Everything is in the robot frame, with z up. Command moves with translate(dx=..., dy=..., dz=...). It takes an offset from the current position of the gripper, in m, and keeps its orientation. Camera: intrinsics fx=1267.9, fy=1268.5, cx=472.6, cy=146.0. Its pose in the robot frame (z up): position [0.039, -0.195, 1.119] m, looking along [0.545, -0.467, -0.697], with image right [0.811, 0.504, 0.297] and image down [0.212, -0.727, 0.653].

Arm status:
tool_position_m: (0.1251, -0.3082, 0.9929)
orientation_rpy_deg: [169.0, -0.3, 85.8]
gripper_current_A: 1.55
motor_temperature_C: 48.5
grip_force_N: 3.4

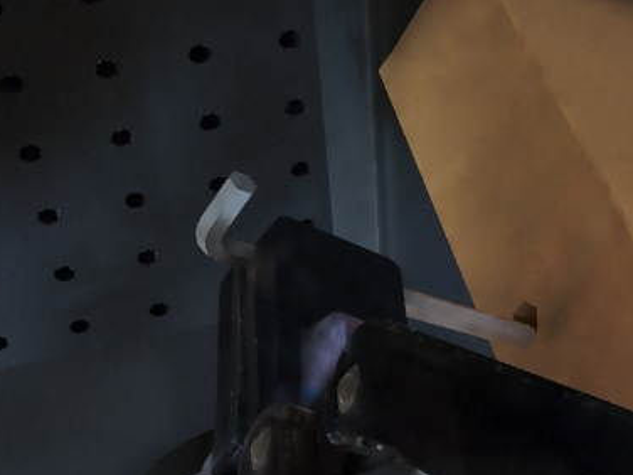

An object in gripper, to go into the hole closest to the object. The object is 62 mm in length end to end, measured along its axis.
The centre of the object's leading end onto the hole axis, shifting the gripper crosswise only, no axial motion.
translate(dx=0.0000, dy=-0.0025, dz=-0.0063)
